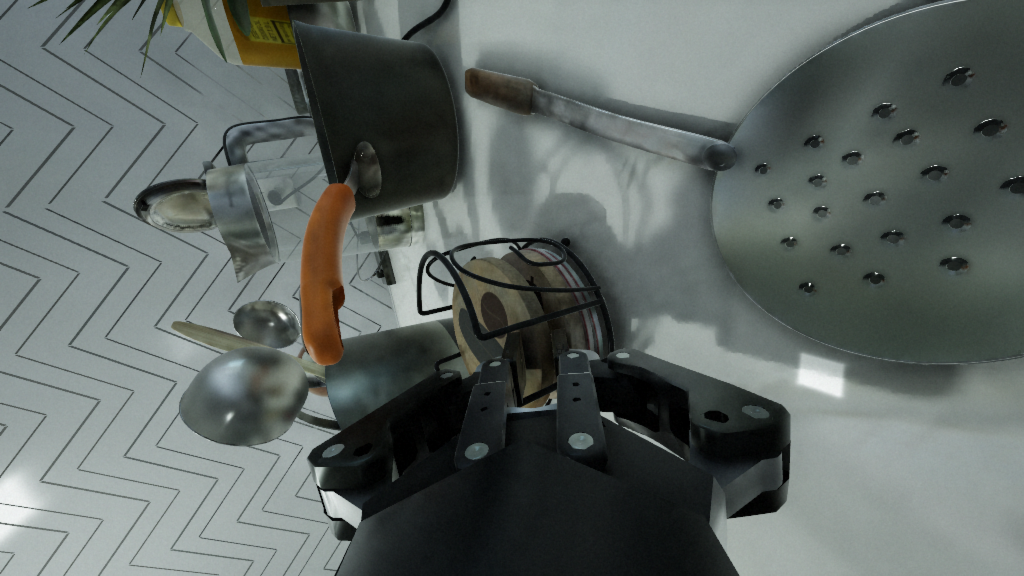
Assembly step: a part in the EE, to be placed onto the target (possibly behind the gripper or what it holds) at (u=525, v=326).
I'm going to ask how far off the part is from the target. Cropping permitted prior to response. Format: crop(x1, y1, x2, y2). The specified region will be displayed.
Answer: crop(410, 170, 660, 420)
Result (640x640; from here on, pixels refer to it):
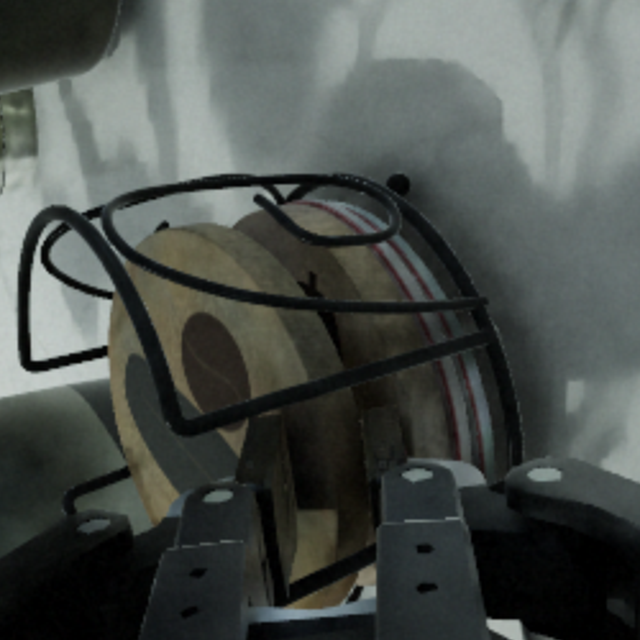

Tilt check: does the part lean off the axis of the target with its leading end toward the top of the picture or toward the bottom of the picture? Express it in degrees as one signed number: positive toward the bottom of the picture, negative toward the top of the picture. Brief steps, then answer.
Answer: Leading end at (234, 422)
10 mm back along its center line: (200, 434)
If it were straight, that would be at (198, 434)
The difference has a component of 0.1 px toward the top of the picture
At about 4.14 px/mm, that's 0.1 / 4.14 = 0.0 mm
Its rear end leans asin(0.0 / 10) = 0° that way
Answer: 0

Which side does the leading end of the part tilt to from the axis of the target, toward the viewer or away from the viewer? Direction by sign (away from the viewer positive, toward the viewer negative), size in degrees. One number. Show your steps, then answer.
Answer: If it were straight, the part would be seen about 69° from end-on
It's seen about 60° from end-on
Its rear end leans 69 - 60 = 9° toward the viewer, so its leading end points away from the viewer
Answer: 9
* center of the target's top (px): (296, 399)
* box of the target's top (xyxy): [210, 210, 416, 586]
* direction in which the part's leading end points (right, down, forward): [0.81, -0.20, 0.56]
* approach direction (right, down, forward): [0.87, -0.24, 0.43]
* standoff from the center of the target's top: 18.0 mm
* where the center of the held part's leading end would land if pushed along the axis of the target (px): (296, 402)
